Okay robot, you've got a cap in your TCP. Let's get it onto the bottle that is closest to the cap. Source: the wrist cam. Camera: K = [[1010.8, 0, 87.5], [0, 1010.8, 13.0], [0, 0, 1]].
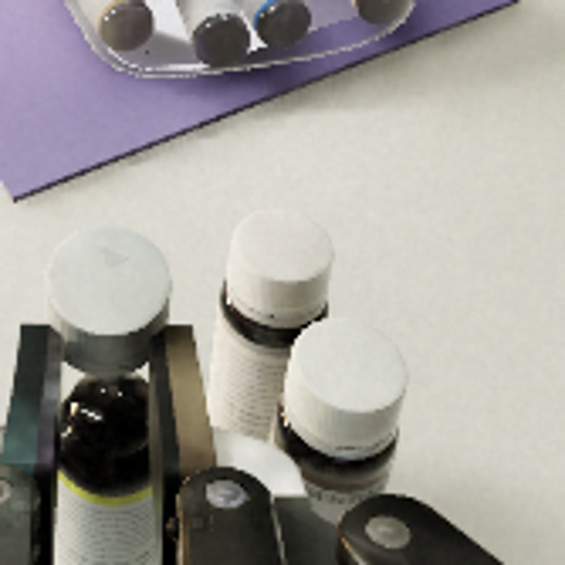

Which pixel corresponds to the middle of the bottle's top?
[113, 402]
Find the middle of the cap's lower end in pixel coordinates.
[106, 319]
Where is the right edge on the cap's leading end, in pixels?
[167, 322]
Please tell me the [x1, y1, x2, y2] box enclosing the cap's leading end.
[44, 265, 167, 377]
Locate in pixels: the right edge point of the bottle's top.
[156, 404]
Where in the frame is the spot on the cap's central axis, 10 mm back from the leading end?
[107, 288]
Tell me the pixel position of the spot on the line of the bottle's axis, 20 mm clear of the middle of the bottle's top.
[115, 331]
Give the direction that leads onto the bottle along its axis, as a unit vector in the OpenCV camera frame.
[-0.01, 0.84, 0.55]
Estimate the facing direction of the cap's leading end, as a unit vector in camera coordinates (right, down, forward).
[-0.01, 0.72, 0.69]
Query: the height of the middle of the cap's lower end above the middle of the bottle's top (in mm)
22 mm
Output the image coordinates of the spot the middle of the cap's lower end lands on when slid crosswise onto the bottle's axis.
[115, 323]
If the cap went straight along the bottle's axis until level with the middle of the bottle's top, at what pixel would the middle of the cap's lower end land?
[104, 398]
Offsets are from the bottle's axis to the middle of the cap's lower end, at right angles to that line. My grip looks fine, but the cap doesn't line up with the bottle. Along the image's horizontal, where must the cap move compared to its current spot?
To the right of it.
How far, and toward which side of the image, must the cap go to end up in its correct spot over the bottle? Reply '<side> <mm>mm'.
right 2mm
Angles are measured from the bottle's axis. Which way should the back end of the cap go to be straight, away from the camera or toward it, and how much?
Away from the camera, 11 degrees.
